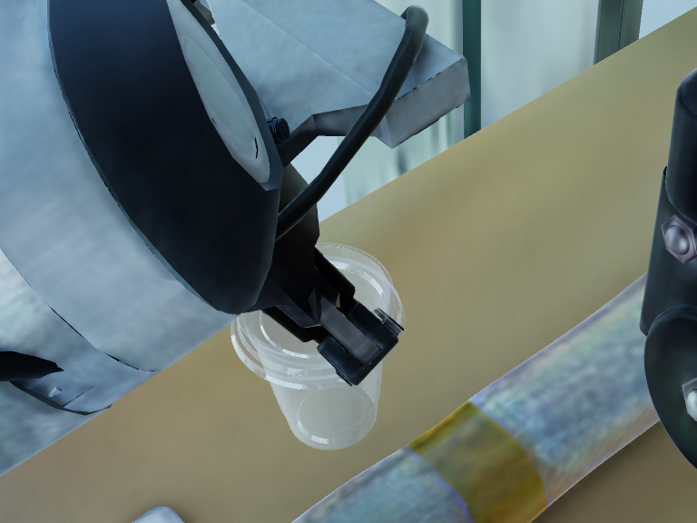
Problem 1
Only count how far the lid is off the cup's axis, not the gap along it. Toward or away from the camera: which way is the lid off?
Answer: Toward the camera

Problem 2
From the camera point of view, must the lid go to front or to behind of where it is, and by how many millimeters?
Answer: To behind, 26 mm

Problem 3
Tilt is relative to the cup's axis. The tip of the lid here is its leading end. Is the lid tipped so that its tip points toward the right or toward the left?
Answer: Its tip points toward the left.

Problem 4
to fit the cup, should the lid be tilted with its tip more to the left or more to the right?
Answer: right

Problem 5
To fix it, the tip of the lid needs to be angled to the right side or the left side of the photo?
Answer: It needs to be angled to the right side.
